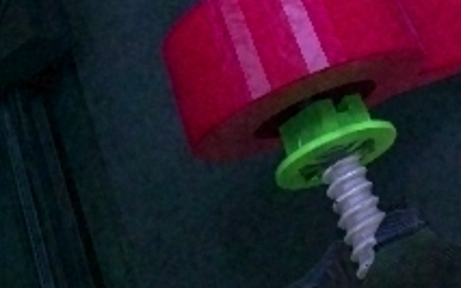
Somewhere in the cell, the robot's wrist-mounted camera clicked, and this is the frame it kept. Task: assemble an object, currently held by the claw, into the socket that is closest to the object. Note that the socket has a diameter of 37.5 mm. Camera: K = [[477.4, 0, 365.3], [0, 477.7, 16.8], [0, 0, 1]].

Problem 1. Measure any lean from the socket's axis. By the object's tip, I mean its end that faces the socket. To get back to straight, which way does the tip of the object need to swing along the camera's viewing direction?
Toward the camera
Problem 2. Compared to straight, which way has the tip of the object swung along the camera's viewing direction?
Away from the camera
